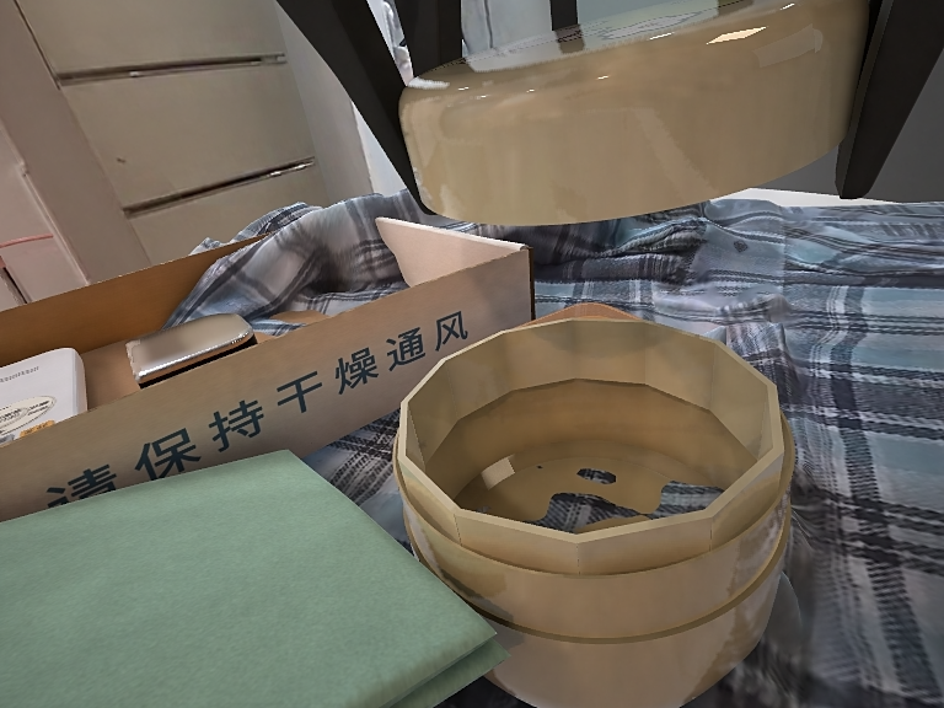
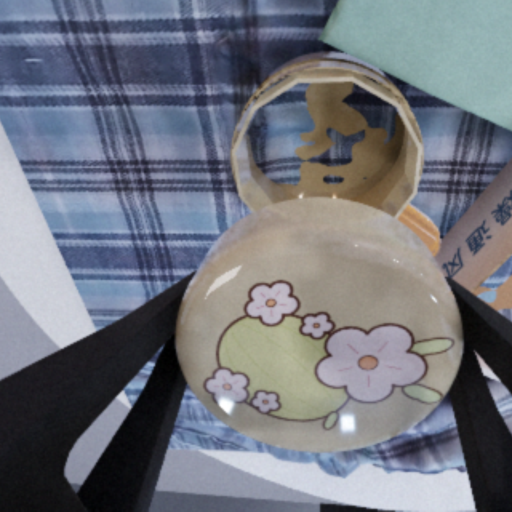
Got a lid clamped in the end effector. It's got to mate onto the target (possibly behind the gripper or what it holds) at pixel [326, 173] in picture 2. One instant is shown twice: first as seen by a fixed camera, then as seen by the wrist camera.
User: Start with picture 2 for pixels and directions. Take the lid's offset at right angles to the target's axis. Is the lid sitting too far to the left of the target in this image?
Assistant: Yes
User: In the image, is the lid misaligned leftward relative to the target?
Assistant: Yes
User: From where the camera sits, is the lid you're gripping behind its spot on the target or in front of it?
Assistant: Behind
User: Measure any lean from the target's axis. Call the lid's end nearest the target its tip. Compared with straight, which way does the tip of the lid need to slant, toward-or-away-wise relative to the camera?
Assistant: Toward the camera
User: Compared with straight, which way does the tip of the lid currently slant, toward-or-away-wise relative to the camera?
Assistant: Away from the camera
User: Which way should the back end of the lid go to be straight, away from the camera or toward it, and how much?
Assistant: Away from the camera, 7 degrees.
